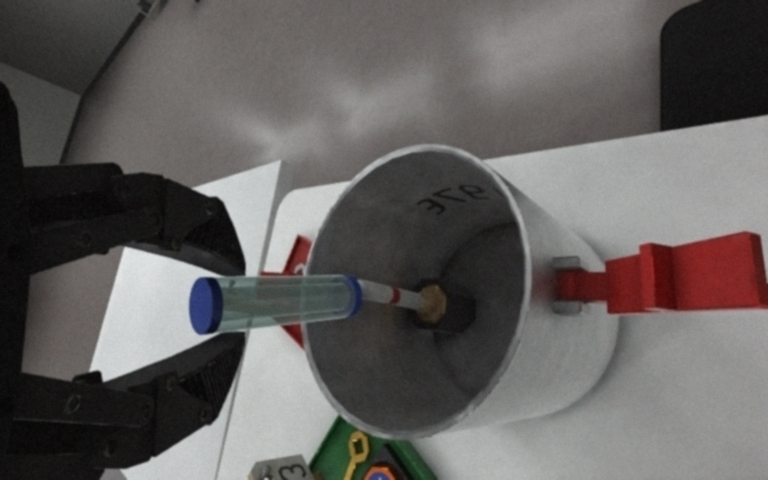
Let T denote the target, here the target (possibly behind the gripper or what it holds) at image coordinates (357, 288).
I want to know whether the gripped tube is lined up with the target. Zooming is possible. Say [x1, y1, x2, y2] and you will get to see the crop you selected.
[280, 260, 390, 370]
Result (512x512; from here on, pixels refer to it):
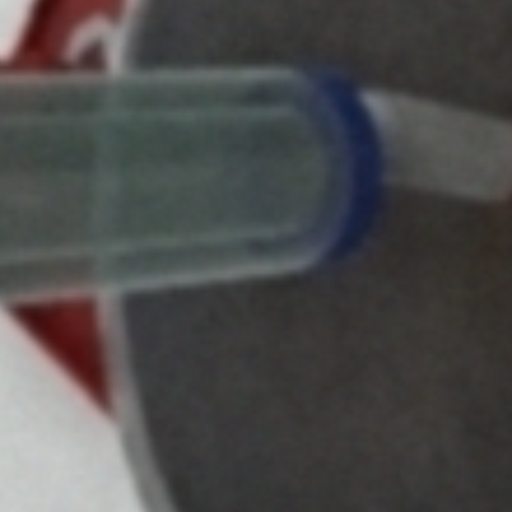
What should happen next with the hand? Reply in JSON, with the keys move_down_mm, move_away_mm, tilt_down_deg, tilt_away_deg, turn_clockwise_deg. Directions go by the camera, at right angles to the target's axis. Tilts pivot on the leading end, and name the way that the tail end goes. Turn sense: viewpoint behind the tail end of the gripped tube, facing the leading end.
{"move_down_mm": -6.4, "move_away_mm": -0.4, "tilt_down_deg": -11, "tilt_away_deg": 1, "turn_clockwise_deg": 0}
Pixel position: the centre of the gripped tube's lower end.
(316, 167)
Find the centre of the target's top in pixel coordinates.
(362, 131)
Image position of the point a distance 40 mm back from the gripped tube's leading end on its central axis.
(81, 183)
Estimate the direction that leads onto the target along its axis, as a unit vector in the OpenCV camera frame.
[0.67, 0.24, 0.71]
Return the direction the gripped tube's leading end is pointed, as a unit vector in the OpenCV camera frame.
[0.68, 0.06, 0.73]
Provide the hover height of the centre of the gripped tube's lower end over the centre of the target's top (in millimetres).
6.8 mm
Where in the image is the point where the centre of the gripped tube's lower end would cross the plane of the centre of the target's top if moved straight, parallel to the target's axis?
(350, 174)
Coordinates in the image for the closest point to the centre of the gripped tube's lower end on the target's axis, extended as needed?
(328, 123)
